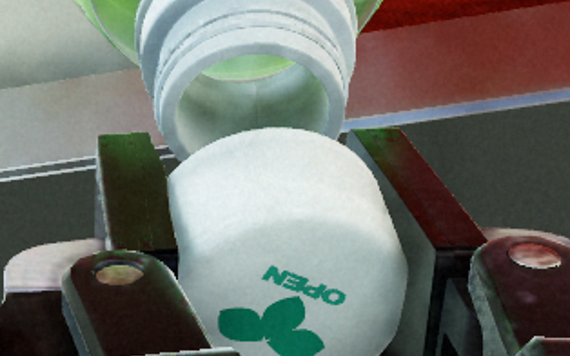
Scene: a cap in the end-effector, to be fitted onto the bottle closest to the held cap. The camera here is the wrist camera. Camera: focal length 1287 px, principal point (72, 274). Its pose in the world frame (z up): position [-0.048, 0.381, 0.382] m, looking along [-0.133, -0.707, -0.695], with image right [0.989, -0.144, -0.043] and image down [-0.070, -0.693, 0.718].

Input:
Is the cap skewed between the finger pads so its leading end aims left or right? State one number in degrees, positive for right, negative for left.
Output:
0
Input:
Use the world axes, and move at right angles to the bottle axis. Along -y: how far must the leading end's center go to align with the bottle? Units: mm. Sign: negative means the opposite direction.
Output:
0
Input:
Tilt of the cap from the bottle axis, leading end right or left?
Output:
Left
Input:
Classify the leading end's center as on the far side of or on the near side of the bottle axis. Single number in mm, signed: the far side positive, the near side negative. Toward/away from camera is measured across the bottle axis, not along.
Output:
0
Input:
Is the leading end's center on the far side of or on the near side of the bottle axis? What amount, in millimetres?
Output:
0 mm
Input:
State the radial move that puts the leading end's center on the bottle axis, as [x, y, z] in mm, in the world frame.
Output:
[-0.1, -0.1, 0.0]
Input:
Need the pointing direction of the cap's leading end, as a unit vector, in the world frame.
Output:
[-0.10, -0.10, -0.99]
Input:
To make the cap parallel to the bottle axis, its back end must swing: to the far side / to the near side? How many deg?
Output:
6 degrees to the far side
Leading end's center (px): (262, 223)
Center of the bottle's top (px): (252, 118)
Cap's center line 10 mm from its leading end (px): (275, 273)
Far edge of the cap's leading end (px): (270, 310)
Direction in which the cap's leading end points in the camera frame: [-0.05, -0.63, 0.77]
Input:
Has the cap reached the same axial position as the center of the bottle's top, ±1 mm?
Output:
No
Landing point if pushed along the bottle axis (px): (252, 117)
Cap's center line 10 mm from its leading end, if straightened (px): (266, 280)
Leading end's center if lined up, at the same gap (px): (261, 223)
